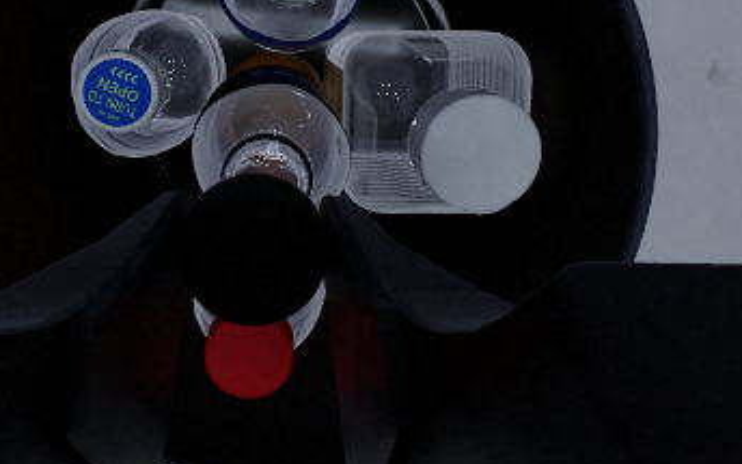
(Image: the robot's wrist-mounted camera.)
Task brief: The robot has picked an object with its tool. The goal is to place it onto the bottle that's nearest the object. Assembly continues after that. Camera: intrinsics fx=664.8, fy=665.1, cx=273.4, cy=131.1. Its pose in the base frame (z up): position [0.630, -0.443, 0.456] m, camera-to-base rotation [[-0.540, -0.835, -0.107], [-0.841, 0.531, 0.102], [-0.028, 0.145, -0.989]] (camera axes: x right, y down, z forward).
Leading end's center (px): (254, 243)
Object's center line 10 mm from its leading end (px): (253, 249)
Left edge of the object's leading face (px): (183, 243)
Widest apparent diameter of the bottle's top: 79 px
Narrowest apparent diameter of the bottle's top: 76 px
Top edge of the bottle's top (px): (264, 149)
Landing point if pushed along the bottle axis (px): (267, 174)
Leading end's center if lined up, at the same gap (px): (251, 263)
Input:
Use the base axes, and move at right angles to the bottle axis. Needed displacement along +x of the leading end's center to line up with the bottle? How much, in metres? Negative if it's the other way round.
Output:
-0.003
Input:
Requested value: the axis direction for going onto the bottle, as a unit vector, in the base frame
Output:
[0.00, 0.00, -1.00]
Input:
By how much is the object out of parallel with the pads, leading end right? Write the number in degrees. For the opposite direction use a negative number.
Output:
0
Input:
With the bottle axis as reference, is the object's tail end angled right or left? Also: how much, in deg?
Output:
2 deg right
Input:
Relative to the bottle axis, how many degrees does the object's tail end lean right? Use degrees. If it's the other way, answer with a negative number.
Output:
2
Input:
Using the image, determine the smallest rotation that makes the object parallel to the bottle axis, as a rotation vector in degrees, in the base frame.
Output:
[-8, -9, 0]
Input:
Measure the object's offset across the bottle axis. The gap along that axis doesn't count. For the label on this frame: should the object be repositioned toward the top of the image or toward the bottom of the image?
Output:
Bottom
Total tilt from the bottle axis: 12 deg
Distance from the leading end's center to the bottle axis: 0.004 m
